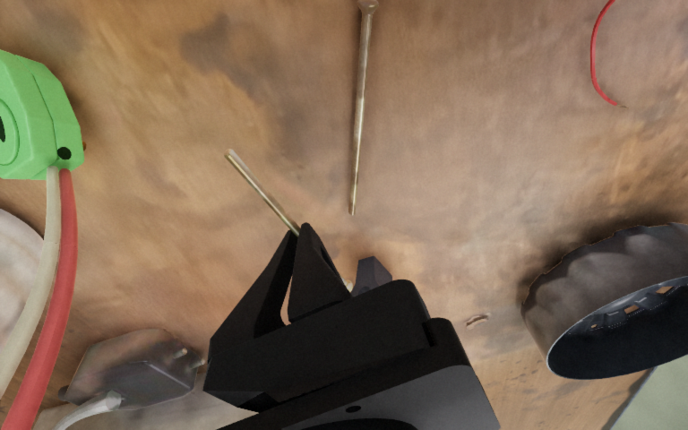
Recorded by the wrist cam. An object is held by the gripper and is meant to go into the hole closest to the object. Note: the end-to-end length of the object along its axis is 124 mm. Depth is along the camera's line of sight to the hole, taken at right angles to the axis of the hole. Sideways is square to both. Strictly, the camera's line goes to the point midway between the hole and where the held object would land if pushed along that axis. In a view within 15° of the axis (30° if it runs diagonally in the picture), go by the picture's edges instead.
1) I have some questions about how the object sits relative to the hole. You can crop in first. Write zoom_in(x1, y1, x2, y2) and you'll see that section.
zoom_in(310, 240, 410, 340)
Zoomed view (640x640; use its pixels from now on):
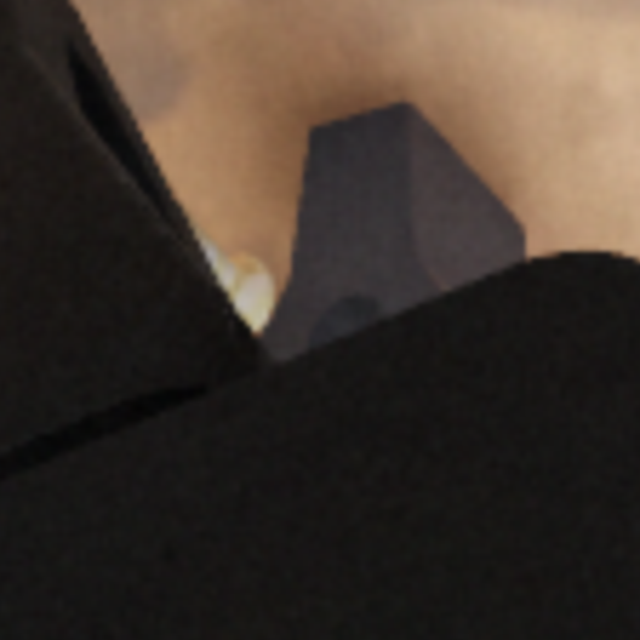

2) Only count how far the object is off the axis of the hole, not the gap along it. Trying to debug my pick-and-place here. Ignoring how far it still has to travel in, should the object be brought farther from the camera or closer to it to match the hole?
Closer

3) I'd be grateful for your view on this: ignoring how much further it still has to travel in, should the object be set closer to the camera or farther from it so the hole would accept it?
closer

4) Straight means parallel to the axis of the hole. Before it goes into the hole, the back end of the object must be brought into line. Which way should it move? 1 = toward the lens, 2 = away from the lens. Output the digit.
2

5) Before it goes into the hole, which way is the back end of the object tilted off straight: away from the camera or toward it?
The back end is tilted 11° toward the camera.

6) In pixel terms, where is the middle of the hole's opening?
(345, 339)

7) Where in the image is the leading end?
(238, 303)

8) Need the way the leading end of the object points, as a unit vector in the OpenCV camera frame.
[0.38, 0.57, 0.73]

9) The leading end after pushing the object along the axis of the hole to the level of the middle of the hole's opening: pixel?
(292, 352)

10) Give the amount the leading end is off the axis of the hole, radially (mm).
6.3
